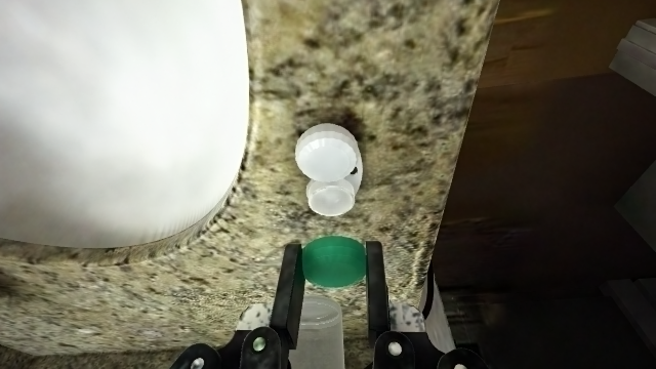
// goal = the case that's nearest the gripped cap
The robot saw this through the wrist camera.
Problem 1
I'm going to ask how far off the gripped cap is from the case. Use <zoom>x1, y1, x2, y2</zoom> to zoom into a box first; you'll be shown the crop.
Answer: <zoom>260, 150, 430, 320</zoom>
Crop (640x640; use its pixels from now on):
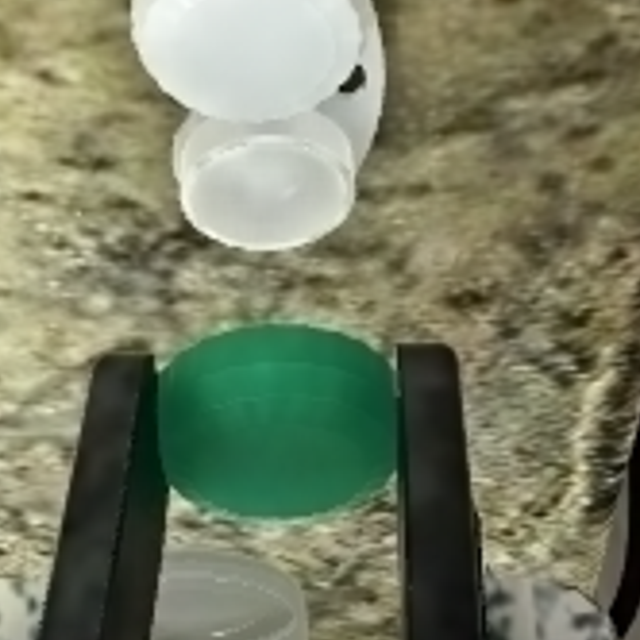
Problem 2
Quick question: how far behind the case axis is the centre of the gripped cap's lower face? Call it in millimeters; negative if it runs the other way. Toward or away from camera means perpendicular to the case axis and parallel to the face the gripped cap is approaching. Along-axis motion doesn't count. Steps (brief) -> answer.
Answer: Leading end at (277, 399), case at (267, 197)
Gap along the axis ≈ 37.7 mm
Pushed straight on, it lands at (268, 177)
Its miss has a component of 19.9 px toward the viewer
Scale that way ≈ 4.34 px/mm
Offset = 19.9 / 4.34 = 4.6 mm
=> -4.6
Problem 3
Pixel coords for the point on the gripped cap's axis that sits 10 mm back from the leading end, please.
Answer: (279, 471)
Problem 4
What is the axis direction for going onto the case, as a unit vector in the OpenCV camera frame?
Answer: [-0.02, -0.72, 0.70]
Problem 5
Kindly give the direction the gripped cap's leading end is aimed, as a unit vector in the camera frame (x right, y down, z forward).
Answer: [-0.01, -0.68, 0.74]
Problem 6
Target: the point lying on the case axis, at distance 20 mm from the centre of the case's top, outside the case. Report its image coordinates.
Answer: (271, 304)
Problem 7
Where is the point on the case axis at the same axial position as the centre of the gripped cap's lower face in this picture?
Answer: (276, 418)
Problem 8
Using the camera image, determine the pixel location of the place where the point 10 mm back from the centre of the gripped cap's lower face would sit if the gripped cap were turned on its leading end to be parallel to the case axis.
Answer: (280, 473)
